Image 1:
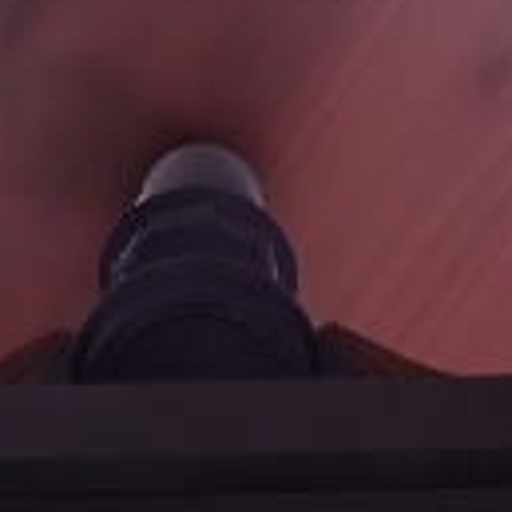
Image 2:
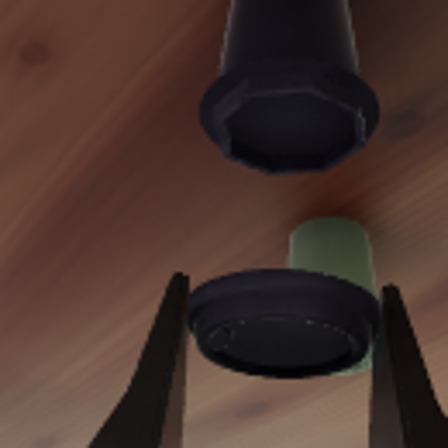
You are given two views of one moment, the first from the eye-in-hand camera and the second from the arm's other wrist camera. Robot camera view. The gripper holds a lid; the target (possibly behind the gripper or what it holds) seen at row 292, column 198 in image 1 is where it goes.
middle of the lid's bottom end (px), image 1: [196, 372]
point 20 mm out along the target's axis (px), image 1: [195, 359]
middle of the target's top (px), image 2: [288, 134]
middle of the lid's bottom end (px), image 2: [283, 313]
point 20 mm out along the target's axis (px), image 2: [288, 224]
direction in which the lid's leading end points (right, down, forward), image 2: [0.01, -0.86, 0.52]
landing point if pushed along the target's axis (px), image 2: [283, 154]
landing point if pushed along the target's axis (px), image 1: [200, 255]
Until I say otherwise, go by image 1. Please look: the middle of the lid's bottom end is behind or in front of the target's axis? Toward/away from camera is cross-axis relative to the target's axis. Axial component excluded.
in front
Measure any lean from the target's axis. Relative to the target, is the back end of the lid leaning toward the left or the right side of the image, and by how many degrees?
Toward the right side, 2 degrees
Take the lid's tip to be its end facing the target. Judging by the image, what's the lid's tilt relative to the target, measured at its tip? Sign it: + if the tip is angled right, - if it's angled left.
-2°
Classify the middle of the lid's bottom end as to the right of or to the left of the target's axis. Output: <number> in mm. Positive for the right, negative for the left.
0.2
